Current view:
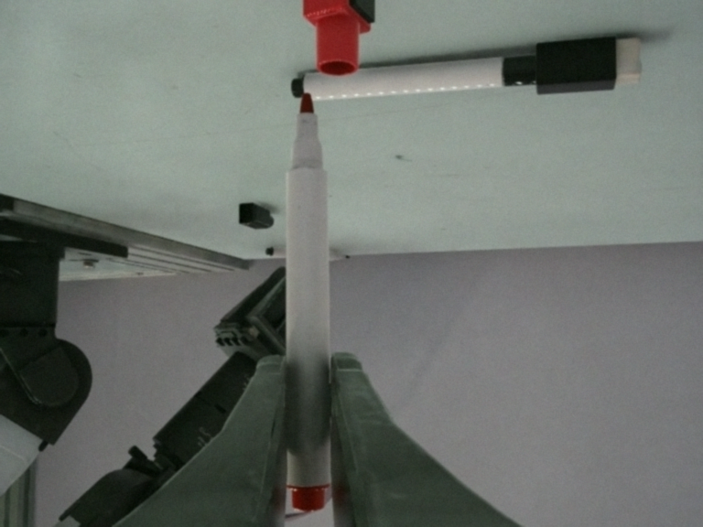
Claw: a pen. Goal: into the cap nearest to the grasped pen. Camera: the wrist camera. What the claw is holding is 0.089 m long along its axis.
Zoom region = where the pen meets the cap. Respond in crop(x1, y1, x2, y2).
crop(220, 10, 420, 210)
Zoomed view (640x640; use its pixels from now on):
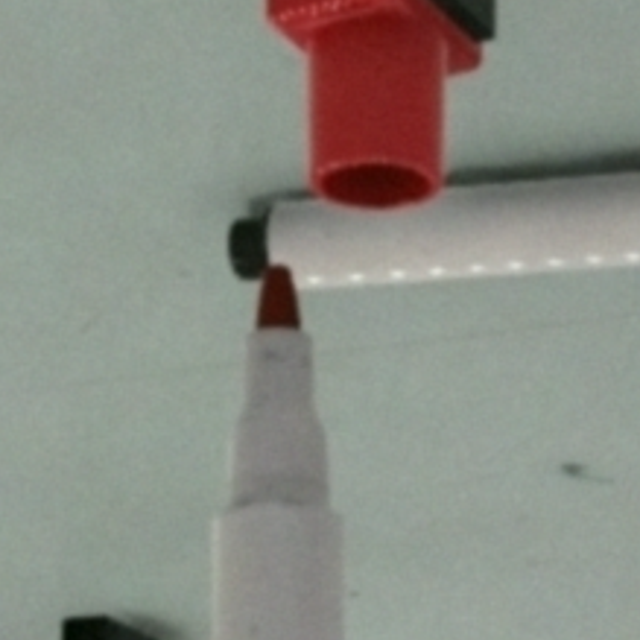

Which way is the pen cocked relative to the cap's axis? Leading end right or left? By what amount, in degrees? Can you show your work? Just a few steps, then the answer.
Leading end at (278, 266)
20 mm back along its center line: (279, 546)
If it were straight, that would be at (276, 547)
The difference has a component of 3.4 px right
At about 14.59 px/mm, that's 3.4 / 14.59 = 0.2 mm
Its rear end leans asin(0.2 / 20) = 1° that way, so its leading end points left
Answer: left, 1°

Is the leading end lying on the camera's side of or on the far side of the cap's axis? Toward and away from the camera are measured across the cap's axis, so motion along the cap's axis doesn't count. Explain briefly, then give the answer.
Leading end at (278, 266), cap at (376, 185)
Gap along the axis ≈ 3.7 mm
Pushed straight in, it lands at (278, 215)
Its miss has a component of 31.9 px away from the camera
Scale that way ≈ 5.57 px/mm
Offset = 31.9 / 5.57 = 5.7 mm
Answer: far side

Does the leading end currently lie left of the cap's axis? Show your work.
Leading end at (278, 266), cap at (376, 185)
Gap along the axis ≈ 3.7 mm
Pushed straight in, it lands at (278, 215)
Its miss has a component of 97.9 px left
Scale that way ≈ 14.55 px/mm
Offset = 97.9 / 14.55 = 6.7 mm
Answer: yes

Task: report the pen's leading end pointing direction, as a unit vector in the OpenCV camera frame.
[-0.01, -0.99, 0.14]

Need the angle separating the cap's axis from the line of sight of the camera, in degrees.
68°

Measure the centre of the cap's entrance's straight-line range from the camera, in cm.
15.9 cm

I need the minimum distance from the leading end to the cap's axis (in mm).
8.8 mm
